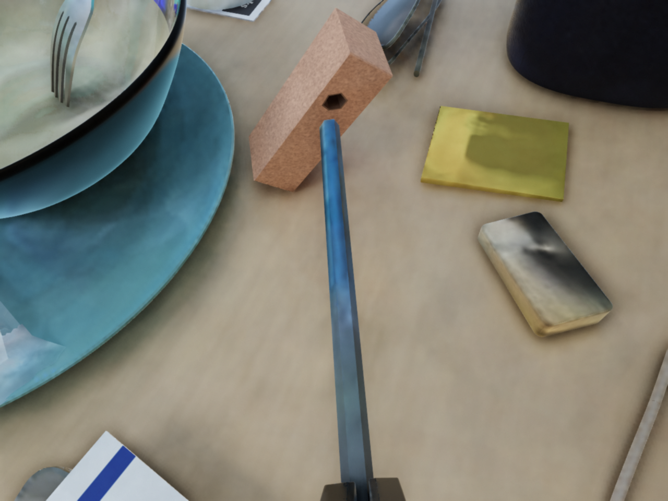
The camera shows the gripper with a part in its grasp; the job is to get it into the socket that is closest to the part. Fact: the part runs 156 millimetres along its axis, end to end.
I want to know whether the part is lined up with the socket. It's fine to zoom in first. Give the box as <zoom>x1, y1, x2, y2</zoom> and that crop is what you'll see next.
<zoom>240, 30, 380, 170</zoom>
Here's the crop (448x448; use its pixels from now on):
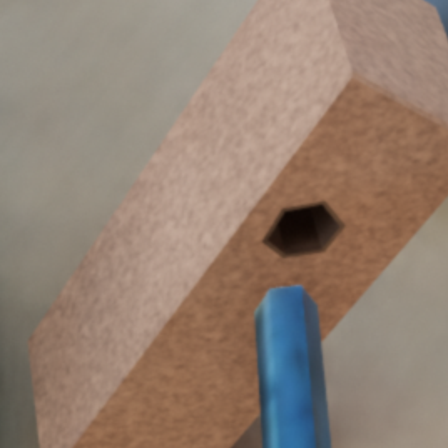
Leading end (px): [285, 303]
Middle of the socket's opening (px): [304, 230]
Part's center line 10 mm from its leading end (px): [290, 360]
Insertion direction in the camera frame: [-0.18, -0.83, 0.52]
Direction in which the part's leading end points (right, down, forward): [-0.06, -0.83, 0.56]
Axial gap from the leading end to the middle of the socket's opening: 20.7 mm
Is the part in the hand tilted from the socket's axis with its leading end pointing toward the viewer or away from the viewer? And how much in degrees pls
Away, 4 degrees
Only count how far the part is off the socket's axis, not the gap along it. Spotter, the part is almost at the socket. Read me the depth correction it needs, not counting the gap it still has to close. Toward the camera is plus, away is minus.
-8.1 mm
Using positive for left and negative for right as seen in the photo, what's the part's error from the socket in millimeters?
+4.6 mm
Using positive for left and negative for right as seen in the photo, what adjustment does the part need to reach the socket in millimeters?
-4.6 mm
